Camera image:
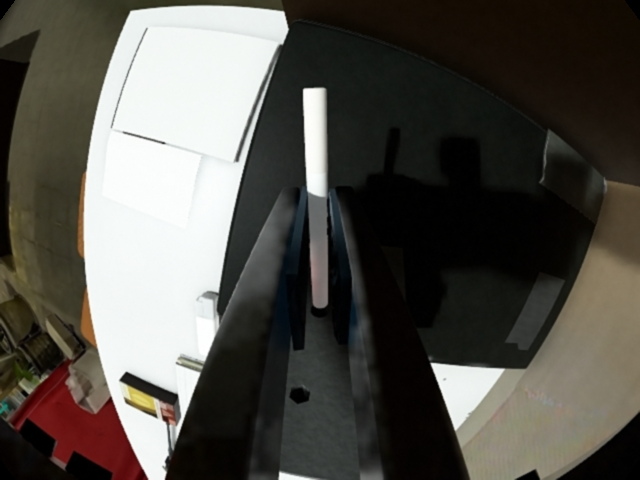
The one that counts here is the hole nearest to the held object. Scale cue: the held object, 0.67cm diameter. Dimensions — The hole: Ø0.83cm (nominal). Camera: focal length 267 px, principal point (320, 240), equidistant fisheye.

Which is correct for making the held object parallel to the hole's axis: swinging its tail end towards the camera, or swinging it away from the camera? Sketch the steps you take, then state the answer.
Leading end at (320, 303)
50 mm back along its center line: (317, 203)
If it were straight, that would be at (318, 208)
The difference has a component of 4.8 px away from the camera
At about 1.53 px/mm, that's 4.8 / 1.53 = 3.1 mm
Its tail end leans asin(3.1 / 50) = 4° that way, so its leading end points towards the camera
=> towards
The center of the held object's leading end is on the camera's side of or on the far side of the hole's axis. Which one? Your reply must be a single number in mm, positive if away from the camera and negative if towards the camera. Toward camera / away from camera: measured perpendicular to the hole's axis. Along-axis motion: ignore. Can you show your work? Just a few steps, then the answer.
Leading end at (320, 303), hole at (319, 310)
Gap along the axis ≈ 2.3 mm
Pushed straight in, it lands at (320, 306)
Its miss has a component of 3.8 px away from the camera
Scale that way ≈ 1.73 px/mm
Offset = 3.8 / 1.73 = 2.2 mm
=> 2.2
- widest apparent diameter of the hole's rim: 19 px
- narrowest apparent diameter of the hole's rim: 15 px
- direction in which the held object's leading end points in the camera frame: [0.02, 0.82, 0.57]
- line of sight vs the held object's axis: 42°
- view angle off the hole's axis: 37°
